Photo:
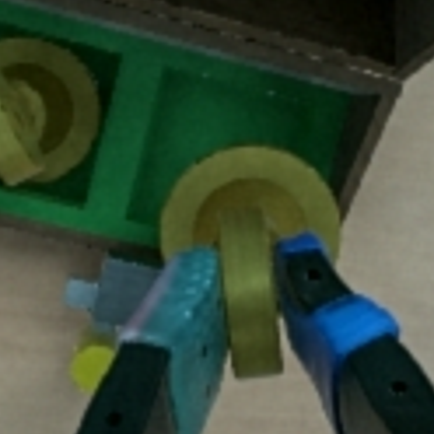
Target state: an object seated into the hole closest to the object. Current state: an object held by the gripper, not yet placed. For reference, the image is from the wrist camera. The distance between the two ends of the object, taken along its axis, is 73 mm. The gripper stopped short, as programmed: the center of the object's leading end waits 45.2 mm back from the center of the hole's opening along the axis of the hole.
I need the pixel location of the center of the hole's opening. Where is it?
[221, 161]

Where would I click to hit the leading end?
[250, 230]

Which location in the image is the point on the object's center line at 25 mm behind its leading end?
[250, 252]

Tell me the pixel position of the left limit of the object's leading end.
[162, 231]

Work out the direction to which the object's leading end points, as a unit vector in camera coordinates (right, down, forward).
[-0.02, -0.12, 0.99]

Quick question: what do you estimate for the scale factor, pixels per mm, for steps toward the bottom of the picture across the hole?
3.7

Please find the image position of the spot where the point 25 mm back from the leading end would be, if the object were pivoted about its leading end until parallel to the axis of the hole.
[265, 250]

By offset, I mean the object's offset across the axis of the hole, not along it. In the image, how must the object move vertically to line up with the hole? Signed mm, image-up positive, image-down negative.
+11.8 mm

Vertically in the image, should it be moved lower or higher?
Higher

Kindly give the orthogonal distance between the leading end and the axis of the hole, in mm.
12.1
